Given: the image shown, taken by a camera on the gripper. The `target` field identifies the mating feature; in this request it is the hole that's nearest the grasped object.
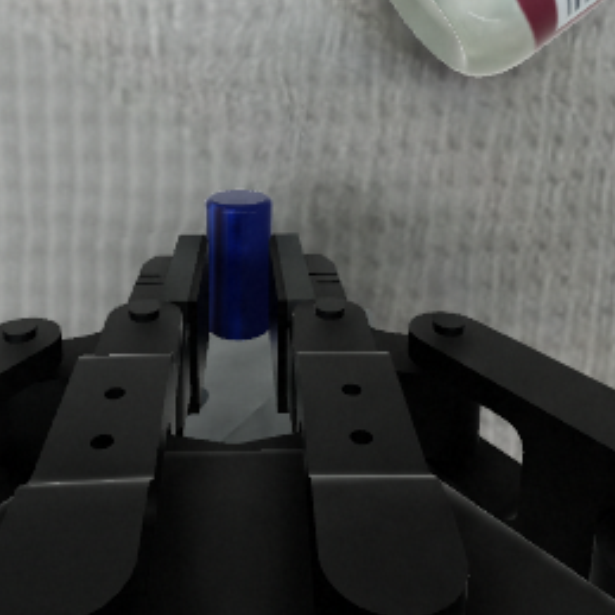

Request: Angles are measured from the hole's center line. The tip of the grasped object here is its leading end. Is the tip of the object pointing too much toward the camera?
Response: No
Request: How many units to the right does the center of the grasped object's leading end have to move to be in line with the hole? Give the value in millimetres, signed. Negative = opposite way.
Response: -19
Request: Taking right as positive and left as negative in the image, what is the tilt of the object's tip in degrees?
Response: -10°
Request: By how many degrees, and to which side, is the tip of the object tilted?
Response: 10° to the left
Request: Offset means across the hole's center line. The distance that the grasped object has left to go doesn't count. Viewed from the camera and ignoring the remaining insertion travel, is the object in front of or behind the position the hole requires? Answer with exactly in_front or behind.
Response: in_front
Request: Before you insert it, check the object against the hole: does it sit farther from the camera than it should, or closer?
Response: Closer
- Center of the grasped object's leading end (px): (238, 326)
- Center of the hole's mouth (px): (169, 404)
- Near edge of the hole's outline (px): (170, 422)
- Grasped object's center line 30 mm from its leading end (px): (238, 198)
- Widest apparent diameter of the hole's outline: 83 px
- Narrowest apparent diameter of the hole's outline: 34 px
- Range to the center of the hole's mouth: 17.8 cm
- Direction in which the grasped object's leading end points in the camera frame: [-0.01, 0.98, 0.19]
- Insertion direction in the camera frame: [0.19, 0.98, 0.08]
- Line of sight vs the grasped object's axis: 64°
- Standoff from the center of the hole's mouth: 18 mm
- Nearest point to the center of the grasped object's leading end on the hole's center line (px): (153, 332)
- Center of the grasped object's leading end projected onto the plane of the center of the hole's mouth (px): (254, 401)
